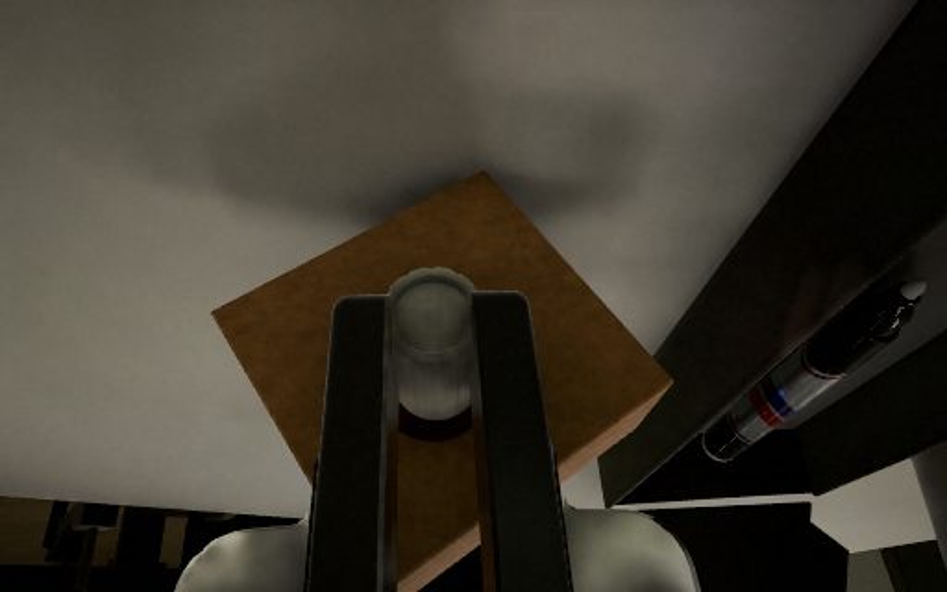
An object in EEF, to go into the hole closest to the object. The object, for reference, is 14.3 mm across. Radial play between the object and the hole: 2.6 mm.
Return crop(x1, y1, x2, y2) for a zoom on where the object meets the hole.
crop(320, 230, 580, 490)
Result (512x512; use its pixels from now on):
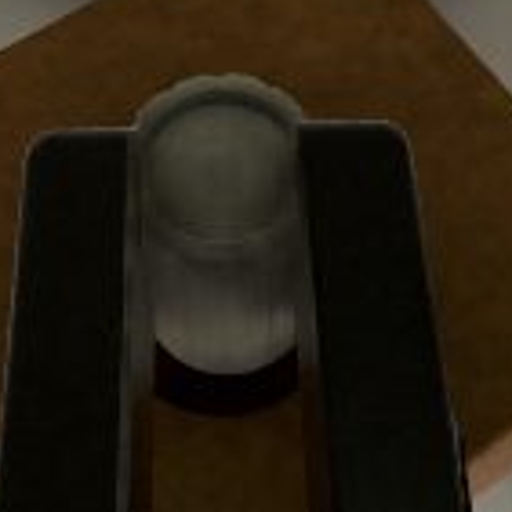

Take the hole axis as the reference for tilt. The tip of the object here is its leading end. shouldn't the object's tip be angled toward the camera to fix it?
yes

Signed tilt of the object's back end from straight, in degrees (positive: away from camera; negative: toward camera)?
-6°

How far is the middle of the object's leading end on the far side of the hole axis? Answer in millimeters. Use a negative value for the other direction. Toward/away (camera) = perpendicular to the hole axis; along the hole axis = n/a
0.2

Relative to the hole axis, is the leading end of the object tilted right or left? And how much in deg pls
1° right
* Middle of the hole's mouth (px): (223, 304)
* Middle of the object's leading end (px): (228, 291)
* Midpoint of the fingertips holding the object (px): (222, 214)
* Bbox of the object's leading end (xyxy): [142, 210, 313, 375]
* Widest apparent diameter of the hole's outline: 228 px
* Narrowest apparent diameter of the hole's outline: 212 px
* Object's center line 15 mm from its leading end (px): (225, 231)
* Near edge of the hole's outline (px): (223, 416)
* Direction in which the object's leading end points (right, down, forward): [-0.04, 0.40, 0.91]
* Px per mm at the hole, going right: 11.7
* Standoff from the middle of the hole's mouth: 2.6 mm
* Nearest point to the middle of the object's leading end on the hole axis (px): (222, 292)
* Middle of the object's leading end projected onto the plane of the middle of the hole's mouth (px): (228, 303)
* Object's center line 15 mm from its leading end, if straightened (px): (228, 212)
